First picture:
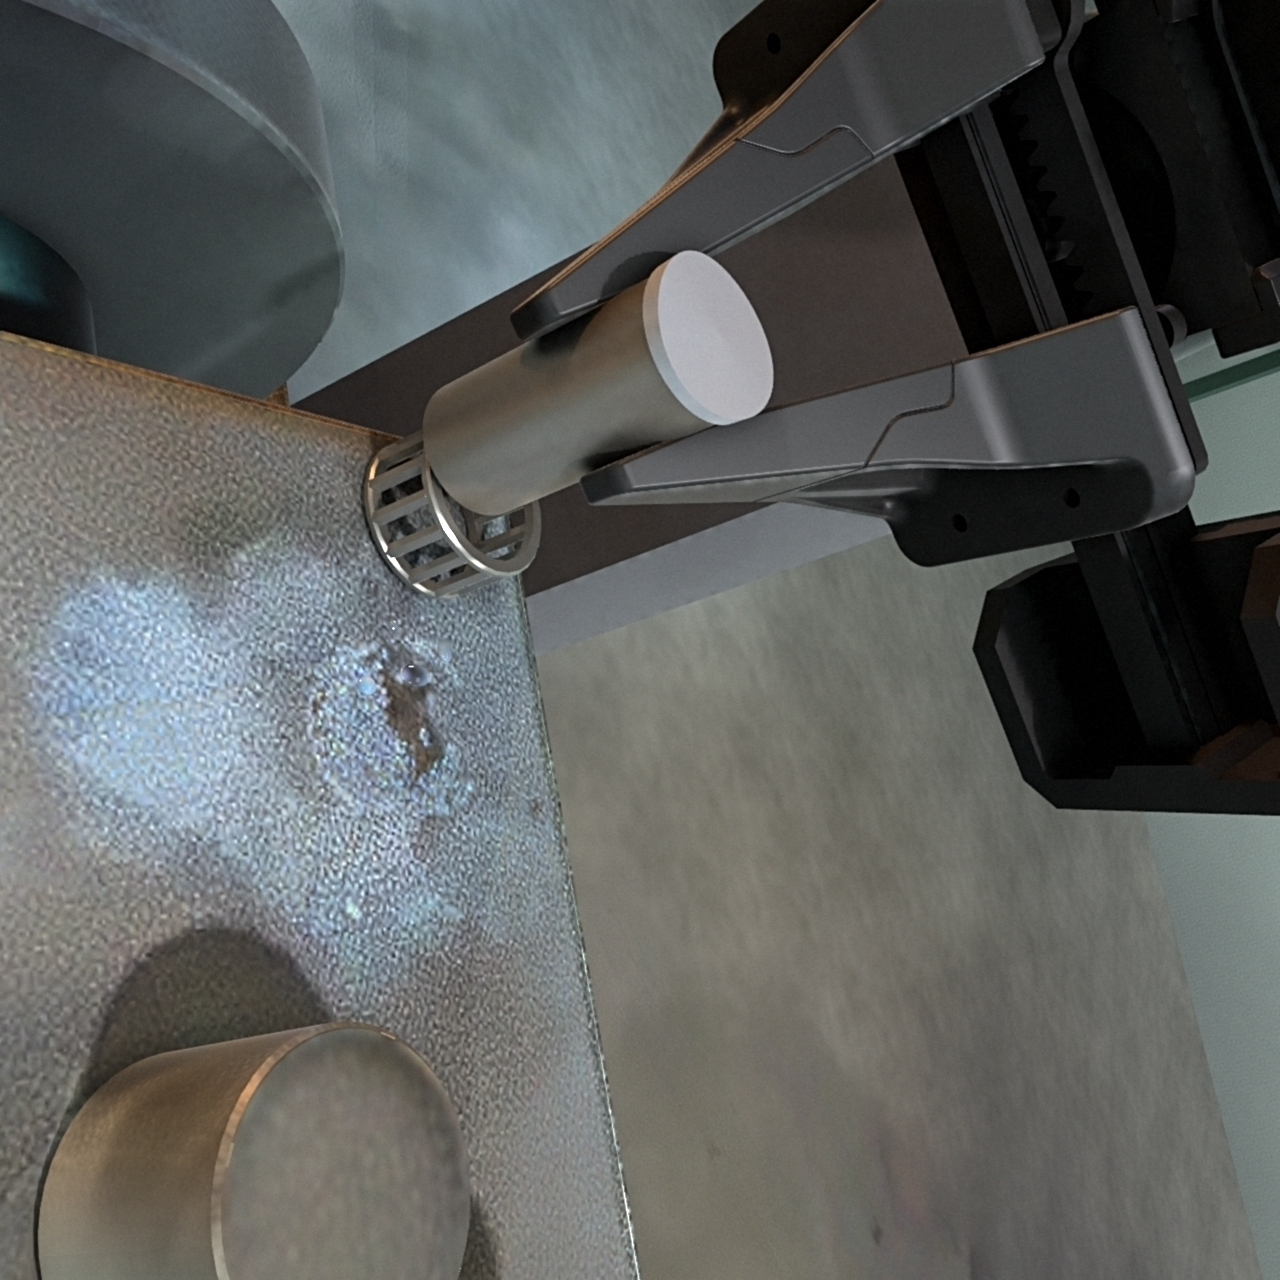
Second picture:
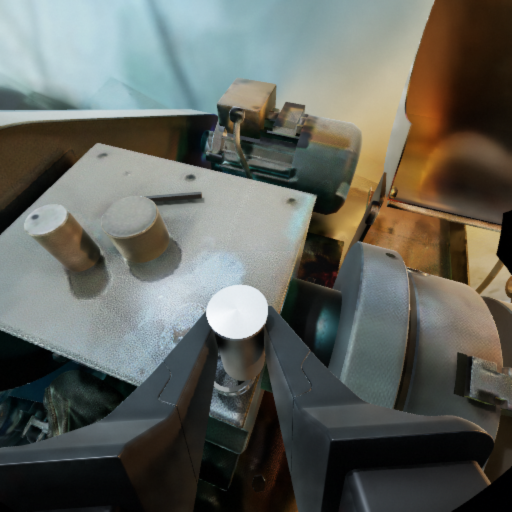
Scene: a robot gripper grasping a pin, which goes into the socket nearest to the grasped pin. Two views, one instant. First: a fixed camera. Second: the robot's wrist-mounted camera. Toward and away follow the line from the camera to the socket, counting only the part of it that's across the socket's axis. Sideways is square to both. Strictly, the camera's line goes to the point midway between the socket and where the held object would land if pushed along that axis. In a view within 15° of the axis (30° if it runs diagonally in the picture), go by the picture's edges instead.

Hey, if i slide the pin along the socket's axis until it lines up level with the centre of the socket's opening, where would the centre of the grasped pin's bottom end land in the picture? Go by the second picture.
(243, 360)
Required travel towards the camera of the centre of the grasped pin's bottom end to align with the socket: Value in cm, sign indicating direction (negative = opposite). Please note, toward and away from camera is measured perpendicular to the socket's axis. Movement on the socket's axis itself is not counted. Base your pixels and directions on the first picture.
-0.1
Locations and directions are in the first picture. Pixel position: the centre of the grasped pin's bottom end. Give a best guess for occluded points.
(474, 450)
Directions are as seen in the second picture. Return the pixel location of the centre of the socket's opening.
(230, 364)
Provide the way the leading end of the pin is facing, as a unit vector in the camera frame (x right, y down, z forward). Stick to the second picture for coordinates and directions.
[0.02, 0.66, 0.75]
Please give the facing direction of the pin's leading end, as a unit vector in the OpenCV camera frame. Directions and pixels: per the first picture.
[-0.73, 0.22, 0.65]
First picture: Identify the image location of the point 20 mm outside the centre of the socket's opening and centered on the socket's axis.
(595, 446)
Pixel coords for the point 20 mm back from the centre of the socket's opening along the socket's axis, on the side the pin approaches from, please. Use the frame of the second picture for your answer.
(226, 353)
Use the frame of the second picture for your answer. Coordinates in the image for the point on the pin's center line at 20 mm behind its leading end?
(241, 341)
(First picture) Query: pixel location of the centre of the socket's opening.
(487, 493)
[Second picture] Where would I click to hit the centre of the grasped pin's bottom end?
(243, 359)
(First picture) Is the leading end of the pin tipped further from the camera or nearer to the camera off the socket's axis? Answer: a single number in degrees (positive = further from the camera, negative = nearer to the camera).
+8
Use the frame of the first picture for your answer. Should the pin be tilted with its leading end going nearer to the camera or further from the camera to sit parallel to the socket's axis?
Nearer
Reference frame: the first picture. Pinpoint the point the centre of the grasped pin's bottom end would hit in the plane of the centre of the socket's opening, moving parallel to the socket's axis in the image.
(464, 454)
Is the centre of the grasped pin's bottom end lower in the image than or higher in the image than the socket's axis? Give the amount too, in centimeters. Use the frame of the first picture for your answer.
Higher, 0.6 cm
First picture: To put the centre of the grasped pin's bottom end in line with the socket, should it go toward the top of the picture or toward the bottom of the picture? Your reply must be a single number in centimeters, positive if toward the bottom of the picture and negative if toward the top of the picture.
+0.6
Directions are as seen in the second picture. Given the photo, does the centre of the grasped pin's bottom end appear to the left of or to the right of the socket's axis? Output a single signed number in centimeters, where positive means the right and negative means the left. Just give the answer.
+0.6
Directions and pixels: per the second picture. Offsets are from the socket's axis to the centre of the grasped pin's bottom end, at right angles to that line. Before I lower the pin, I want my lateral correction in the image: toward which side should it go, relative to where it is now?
The left.
